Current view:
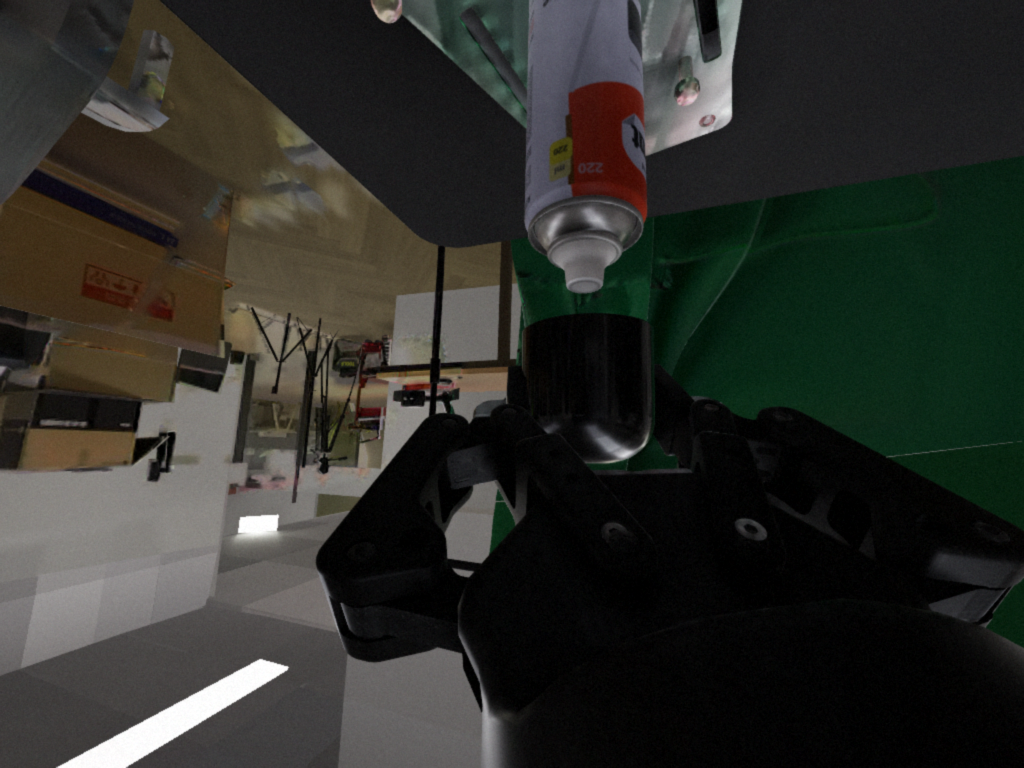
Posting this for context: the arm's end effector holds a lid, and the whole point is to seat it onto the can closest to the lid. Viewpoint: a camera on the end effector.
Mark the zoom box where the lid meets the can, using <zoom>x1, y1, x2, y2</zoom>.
<zoom>480, 230, 750, 500</zoom>
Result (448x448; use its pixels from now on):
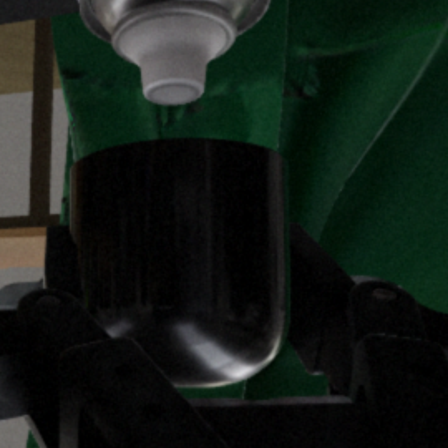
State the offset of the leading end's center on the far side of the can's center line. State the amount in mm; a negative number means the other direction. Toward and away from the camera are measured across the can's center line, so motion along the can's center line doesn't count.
-1.5
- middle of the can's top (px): [173, 94]
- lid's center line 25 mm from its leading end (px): [176, 270]
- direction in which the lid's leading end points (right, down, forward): [0.02, -0.99, 0.15]
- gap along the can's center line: 21.3 mm
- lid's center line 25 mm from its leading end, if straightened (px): [176, 270]
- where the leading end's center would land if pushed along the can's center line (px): [175, 92]
